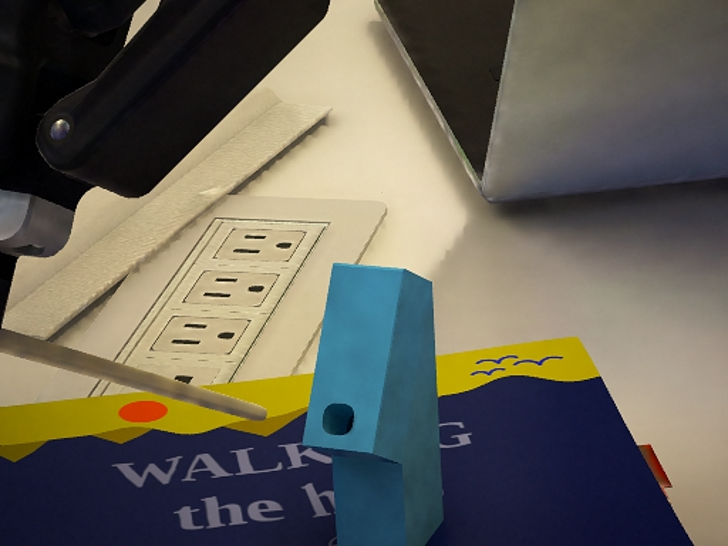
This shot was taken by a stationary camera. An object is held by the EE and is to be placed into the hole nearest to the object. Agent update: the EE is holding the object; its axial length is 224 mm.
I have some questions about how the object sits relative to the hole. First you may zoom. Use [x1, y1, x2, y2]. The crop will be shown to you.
[190, 330, 380, 520]
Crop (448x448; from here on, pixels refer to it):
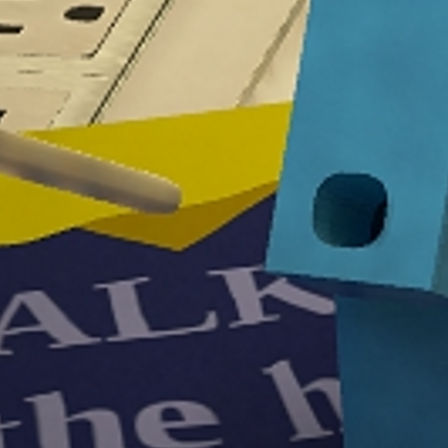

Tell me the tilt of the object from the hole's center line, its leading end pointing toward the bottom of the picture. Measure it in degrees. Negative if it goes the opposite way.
-2

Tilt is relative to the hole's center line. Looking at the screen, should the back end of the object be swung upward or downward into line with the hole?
upward

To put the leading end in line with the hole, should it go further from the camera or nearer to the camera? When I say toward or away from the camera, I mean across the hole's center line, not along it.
nearer

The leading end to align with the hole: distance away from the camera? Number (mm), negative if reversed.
-5.7
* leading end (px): x=168, y=198
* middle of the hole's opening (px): x=349, y=210
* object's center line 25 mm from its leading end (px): x=43, y=163
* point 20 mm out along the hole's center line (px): x=260, y=177
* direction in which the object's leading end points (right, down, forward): [0.46, 0.18, 0.87]
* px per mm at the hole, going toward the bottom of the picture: 9.6
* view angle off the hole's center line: 29°
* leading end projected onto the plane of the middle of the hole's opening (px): x=287, y=240
